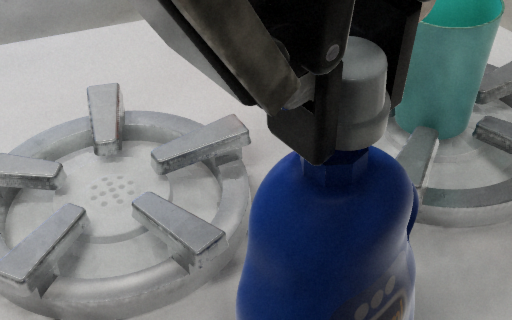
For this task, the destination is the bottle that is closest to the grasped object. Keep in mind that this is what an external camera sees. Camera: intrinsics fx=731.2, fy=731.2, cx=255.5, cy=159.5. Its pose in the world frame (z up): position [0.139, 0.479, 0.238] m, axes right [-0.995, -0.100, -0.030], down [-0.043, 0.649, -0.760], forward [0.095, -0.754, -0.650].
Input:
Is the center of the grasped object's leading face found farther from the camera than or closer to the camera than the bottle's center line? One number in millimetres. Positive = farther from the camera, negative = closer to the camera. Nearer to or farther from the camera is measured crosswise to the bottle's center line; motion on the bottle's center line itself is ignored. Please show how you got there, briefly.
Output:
Leading end at [343, 120], bottle at [334, 143]
Gap along the axis ≈ 3.9 mm
Pushed straight on, it lands at [342, 131]
Its miss has a component of 13.3 px farther from the camera
Scale that way ≈ 2.16 px/mm
Offset = 13.3 / 2.16 = 6.2 mm
Answer: +6.2
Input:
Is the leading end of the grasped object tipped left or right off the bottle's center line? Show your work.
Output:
Leading end at [343, 120]
20 mm back along its center line: [350, 67]
If it were straight, that would be at [346, 62]
The difference has a component of 3.9 px right
At about 3.72 px/mm, that's 3.9 / 3.72 = 1.0 mm
Its back end leans asin(1.0 / 20) = 3° that way, so its leading end points left
Answer: left
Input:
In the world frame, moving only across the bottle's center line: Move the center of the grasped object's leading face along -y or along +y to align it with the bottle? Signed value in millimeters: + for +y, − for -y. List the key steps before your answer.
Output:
Move right ≈ -2.2 mm, along [-1.00, 0.02, 0.00]
Move farther from the camera ≈ -6.2 mm, along [-0.02, -1.00, 0.00]
y: -2.2 × 0.02 + -6.2 × -1.0 = 6.2 mm
Answer: +6.2
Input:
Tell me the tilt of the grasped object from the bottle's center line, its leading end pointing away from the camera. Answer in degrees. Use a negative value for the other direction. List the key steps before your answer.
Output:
Leading end at [343, 120]
20 mm back along its center line: [350, 67]
If it were straight, that would be at [346, 62]
The difference has a component of 4.5 px closer to the camera
At about 2.03 px/mm, that's 4.5 / 2.03 = 2.2 mm
Its back end leans asin(2.2 / 20) = 6° that way, so its leading end points farther from the camera
Answer: +6
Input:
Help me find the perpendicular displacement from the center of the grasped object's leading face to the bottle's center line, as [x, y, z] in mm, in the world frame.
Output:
[2.3, 6.1, 0.0]
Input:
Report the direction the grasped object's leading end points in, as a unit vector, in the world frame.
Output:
[0.05, -0.11, -0.99]
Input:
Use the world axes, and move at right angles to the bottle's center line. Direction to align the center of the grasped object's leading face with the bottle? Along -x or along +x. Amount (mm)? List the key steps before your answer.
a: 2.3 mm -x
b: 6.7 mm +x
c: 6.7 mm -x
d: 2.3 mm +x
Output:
Move right ≈ -2.2 mm, along [-1.00, 0.02, 0.00]
Move farther from the camera ≈ -6.2 mm, along [-0.02, -1.00, 0.00]
x: -2.2 × -1.0 + -6.2 × -0.02 = 2.3 mm
Answer: d
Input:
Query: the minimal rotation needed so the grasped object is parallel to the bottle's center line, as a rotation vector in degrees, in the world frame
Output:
[6, 3, 0]
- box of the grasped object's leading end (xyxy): [300, 91, 386, 151]
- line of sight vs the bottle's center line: 51°
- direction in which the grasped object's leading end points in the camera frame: [-0.01, 0.68, 0.73]
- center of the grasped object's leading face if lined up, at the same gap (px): [334, 133]
